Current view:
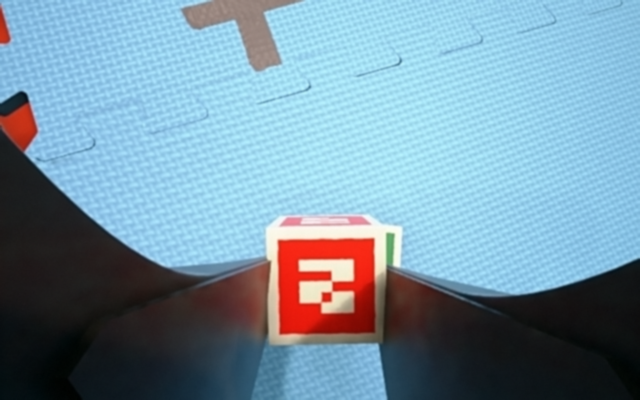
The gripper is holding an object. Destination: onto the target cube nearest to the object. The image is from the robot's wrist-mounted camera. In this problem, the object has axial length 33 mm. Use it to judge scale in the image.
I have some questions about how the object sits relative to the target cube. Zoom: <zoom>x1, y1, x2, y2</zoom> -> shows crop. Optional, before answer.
<zoom>200, 140, 460, 400</zoom>
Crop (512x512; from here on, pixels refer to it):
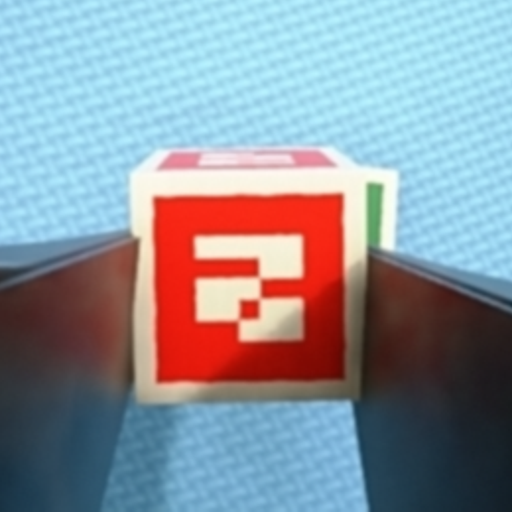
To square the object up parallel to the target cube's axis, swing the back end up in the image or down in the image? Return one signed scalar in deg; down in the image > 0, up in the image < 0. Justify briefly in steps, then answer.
Leading end at (246, 236)
30 mm back along its center line: (249, 283)
If it were straight, that would be at (281, 234)
The difference has a component of 49.1 px down in the image
At about 7.1 px/mm, that's 49.1 / 7.1 = 6.9 mm
Its back end leans asin(6.9 / 30) = 13° that way, so its leading end points up in the image
Final answer: -13
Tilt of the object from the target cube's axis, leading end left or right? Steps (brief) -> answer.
Leading end at (246, 236)
30 mm back along its center line: (249, 283)
If it were straight, that would be at (281, 234)
The difference has a component of 31.1 px left
At about 6.83 px/mm, that's 31.1 / 6.83 = 4.6 mm
Its back end leans asin(4.6 / 30) = 9° that way, so its leading end points right
Final answer: right
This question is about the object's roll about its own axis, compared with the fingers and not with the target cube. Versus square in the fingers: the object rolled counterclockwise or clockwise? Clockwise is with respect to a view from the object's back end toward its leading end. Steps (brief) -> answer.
Across its leading end, its midline runs from (158, 237) to (333, 234)
Square in the fingers, that would run from (158, 229) to (333, 242)
So it's rolled about 5° counterclockwise
Final answer: counterclockwise
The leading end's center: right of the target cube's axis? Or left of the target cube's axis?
left
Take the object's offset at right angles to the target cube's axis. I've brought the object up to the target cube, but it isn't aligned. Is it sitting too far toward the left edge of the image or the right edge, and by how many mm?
The left edge, 20.5 mm
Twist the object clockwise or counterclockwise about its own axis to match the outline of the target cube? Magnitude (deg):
8° clockwise
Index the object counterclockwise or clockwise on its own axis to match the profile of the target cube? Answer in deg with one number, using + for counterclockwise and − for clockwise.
-8
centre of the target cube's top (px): (322, 236)
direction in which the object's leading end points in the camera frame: [0.00, -0.06, 1.00]
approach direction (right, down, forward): [-0.16, 0.17, 0.97]
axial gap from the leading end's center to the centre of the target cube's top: 20.0 mm
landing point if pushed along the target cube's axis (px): (230, 237)
